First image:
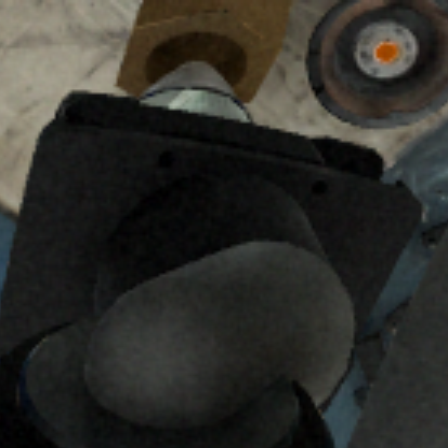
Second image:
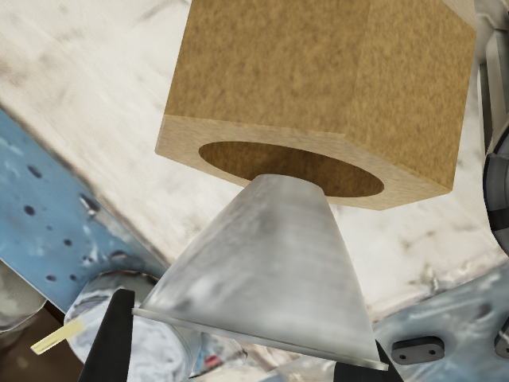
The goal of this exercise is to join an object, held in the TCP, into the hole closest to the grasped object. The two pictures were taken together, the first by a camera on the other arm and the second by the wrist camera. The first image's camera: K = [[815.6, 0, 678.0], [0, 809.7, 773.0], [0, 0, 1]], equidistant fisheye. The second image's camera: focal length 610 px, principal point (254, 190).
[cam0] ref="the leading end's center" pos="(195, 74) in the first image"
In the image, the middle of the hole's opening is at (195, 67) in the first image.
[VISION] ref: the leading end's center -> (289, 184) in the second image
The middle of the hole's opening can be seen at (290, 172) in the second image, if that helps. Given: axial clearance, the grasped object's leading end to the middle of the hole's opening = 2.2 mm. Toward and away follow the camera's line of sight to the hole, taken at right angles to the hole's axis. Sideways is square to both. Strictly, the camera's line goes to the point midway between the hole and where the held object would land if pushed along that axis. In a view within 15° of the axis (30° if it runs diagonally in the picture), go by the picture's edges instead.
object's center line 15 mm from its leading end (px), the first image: (188, 102)
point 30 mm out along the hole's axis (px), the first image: (182, 127)
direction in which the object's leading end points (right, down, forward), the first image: [-0.10, -0.99, -0.09]
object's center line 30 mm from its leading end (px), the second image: (257, 335)
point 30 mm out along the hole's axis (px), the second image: (258, 323)
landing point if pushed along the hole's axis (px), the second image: (291, 174)
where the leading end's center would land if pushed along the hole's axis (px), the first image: (196, 69)
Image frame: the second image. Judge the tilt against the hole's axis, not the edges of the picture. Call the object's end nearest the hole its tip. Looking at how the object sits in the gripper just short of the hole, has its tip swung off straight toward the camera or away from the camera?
Its tip has swung 2° away from the camera.
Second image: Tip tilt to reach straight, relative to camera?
2° toward the camera.
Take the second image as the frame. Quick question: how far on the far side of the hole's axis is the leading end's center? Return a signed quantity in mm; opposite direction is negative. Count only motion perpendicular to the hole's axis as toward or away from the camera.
1.6
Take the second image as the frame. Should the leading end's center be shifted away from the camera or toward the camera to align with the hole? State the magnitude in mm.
toward, 1.6 mm
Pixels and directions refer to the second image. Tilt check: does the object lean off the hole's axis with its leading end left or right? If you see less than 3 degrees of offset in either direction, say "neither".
neither
